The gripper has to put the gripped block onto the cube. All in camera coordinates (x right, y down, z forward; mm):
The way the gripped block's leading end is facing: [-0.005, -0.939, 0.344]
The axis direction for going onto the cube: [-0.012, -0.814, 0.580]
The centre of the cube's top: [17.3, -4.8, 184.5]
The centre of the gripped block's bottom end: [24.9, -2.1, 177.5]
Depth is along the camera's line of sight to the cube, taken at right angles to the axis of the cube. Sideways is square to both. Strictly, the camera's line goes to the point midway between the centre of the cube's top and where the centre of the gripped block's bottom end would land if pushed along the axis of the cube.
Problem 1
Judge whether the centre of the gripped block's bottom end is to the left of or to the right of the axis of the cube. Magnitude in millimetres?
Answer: right, 8.1 mm
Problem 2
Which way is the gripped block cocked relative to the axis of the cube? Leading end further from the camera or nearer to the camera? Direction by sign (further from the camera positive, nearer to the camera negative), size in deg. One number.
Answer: -15
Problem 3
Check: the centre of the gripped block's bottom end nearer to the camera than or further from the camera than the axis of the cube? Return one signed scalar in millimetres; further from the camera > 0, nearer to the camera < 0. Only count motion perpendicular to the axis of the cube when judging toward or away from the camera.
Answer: -3.0
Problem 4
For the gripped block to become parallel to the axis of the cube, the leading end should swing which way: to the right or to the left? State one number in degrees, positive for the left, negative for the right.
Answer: +3
